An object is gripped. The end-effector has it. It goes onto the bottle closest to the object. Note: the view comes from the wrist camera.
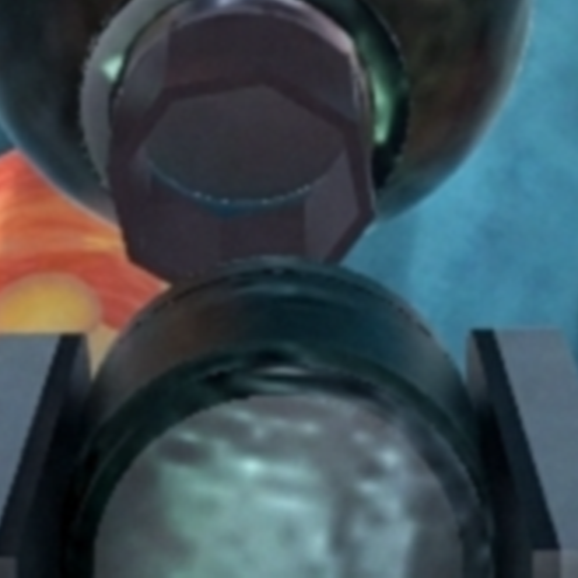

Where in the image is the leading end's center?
(277, 442)

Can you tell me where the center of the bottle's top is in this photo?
(241, 193)

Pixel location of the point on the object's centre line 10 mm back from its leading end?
(278, 506)

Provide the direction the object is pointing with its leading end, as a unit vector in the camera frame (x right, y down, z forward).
[-0.01, -0.16, 0.99]

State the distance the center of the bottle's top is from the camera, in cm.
17.9 cm

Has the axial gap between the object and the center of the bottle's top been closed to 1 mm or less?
No

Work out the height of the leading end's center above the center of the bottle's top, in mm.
31.2

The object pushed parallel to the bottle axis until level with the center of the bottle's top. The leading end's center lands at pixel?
(276, 236)

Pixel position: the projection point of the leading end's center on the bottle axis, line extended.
(235, 391)

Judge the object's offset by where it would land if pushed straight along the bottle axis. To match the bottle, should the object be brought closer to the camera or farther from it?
Closer

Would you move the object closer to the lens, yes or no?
Yes

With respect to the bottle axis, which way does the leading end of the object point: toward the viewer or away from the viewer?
Away

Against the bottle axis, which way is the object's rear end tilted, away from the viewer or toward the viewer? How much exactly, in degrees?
9 deg toward
